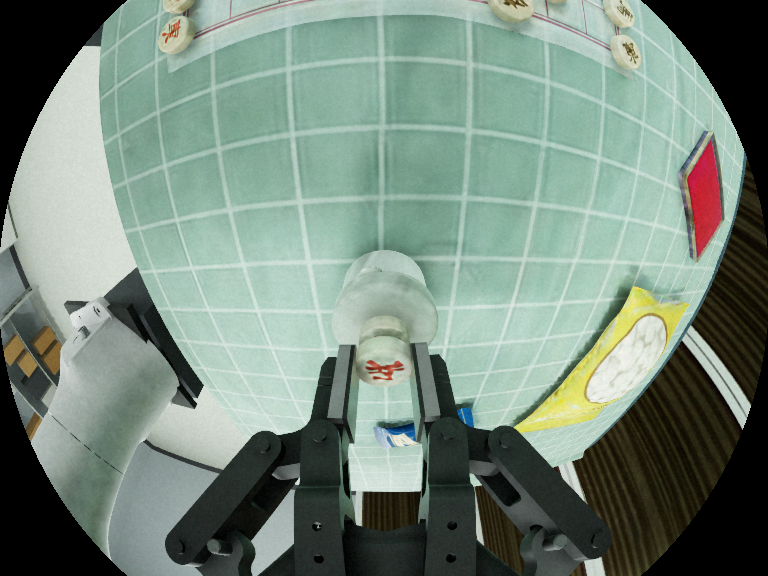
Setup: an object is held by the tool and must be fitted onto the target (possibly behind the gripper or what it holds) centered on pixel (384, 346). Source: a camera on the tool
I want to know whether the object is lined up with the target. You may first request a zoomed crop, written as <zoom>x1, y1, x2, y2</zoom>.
<zoom>320, 270, 440, 390</zoom>
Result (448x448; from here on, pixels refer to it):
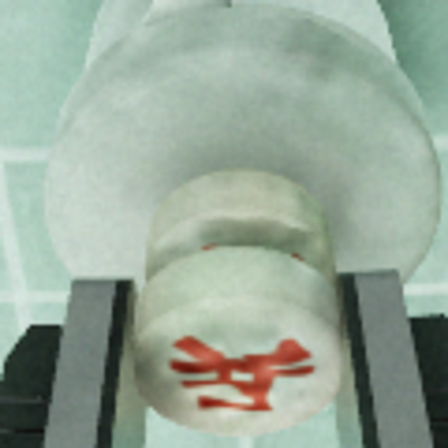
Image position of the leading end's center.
(237, 314)
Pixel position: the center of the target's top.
(240, 286)
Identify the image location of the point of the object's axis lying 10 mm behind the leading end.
(238, 379)
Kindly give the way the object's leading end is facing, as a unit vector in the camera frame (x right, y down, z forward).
[-0.01, -0.56, 0.83]
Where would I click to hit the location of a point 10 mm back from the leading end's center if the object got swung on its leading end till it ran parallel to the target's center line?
(238, 378)
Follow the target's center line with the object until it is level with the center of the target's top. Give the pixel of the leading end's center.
(236, 262)
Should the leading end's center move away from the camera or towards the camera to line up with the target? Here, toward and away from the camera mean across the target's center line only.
away
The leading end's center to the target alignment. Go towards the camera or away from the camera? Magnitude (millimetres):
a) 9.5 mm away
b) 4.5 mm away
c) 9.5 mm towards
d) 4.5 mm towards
b
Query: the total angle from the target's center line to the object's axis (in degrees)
1
